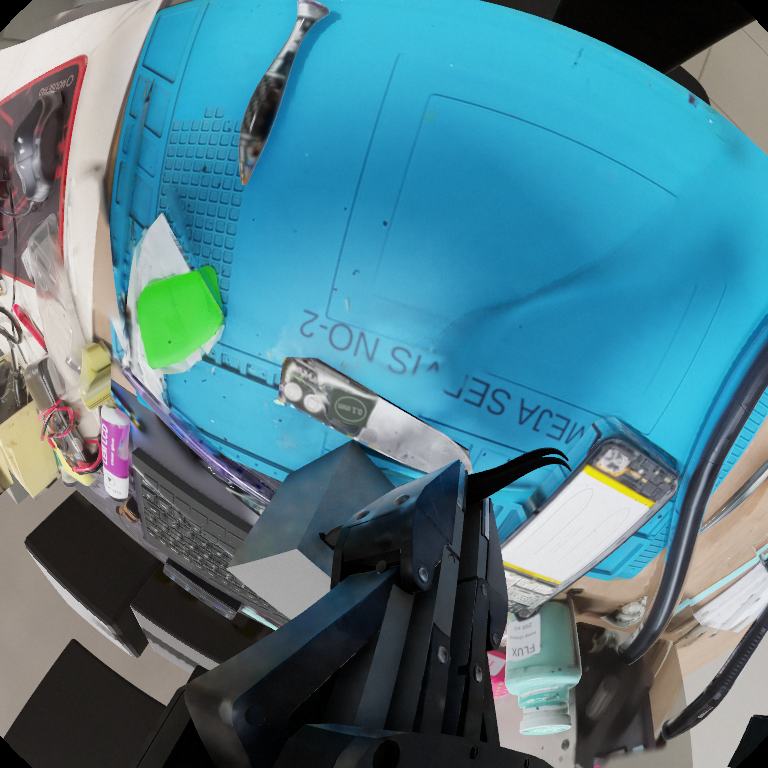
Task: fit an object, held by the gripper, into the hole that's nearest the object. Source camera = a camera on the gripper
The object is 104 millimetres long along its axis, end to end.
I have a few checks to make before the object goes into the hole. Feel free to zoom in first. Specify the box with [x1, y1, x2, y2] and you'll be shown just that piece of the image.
[280, 490, 380, 590]
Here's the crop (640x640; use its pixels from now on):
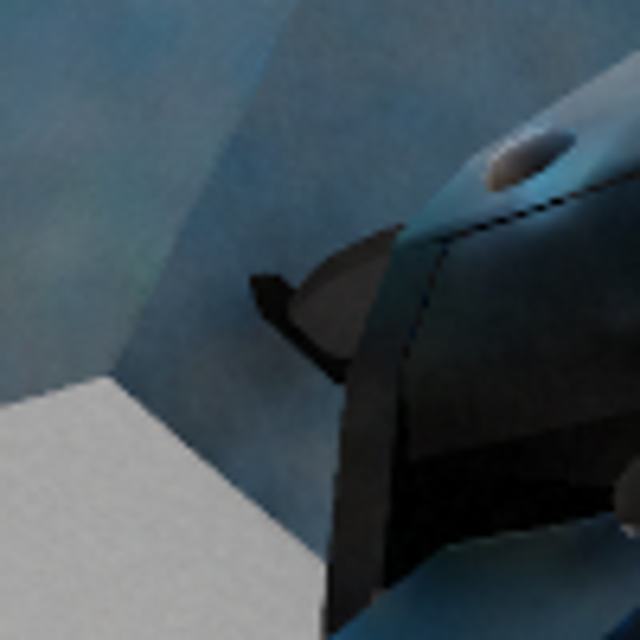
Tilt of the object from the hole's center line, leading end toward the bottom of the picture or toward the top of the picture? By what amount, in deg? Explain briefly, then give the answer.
Leading end at (314, 325)
10 mm back along its center line: (416, 294)
If it were straight, that would be at (416, 292)
The difference has a component of 1.9 px toward the bottom of the picture
At about 14.69 px/mm, that's 1.9 / 14.69 = 0.1 mm
Its back end leans asin(0.1 / 10) = 1° that way, so its leading end points toward the top of the picture
=> 1° up
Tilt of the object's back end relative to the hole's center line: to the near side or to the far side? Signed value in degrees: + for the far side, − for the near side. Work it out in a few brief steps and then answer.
If it were straight, the object would be seen about 46° from end-on
It's seen about 46° from end-on
Its back end leans 46 - 46 = 0°
=> 0
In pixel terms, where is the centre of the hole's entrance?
(309, 331)
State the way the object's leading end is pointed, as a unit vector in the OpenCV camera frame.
[-0.77, 0.47, 0.43]
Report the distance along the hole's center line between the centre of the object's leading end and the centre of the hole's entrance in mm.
2.3 mm
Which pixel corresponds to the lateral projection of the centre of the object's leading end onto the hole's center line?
(331, 324)
